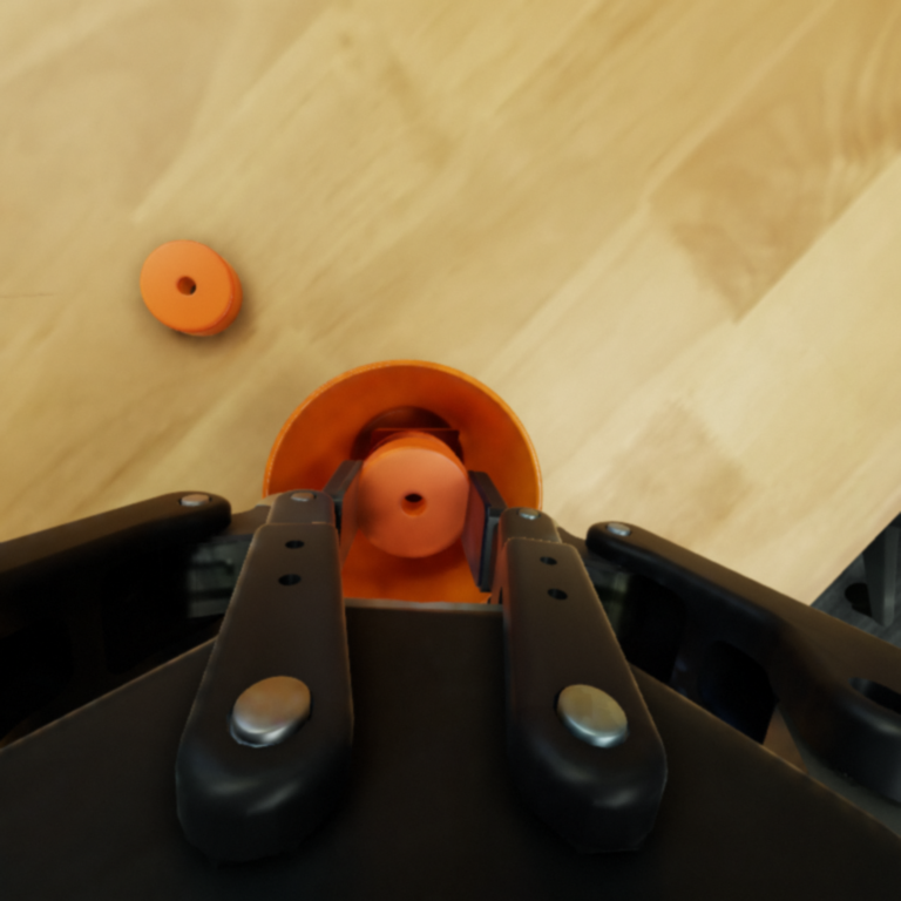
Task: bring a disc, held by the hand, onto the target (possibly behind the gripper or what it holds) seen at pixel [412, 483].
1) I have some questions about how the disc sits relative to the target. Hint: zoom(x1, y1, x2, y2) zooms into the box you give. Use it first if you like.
zoom(330, 380, 510, 560)
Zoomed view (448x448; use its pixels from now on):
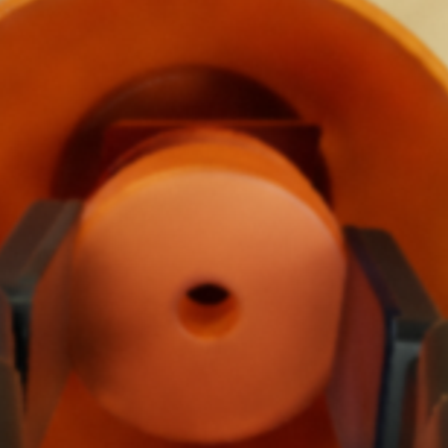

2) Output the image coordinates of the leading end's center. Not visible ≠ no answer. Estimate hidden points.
(208, 278)

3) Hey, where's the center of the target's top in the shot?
(204, 259)

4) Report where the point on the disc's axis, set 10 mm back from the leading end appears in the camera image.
(208, 311)

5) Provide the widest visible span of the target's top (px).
260 px

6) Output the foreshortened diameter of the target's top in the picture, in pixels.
253 px

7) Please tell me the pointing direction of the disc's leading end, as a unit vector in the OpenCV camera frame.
[-0.09, -0.30, 0.95]

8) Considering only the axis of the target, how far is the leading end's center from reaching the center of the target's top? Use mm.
Unclear when looking along the axis: probably 1 to 17 mm. A look from the side would help.

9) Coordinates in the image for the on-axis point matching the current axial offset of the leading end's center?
(206, 277)

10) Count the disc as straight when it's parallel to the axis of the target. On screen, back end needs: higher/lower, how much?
Higher, 11°

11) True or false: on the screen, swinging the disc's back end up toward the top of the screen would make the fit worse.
False
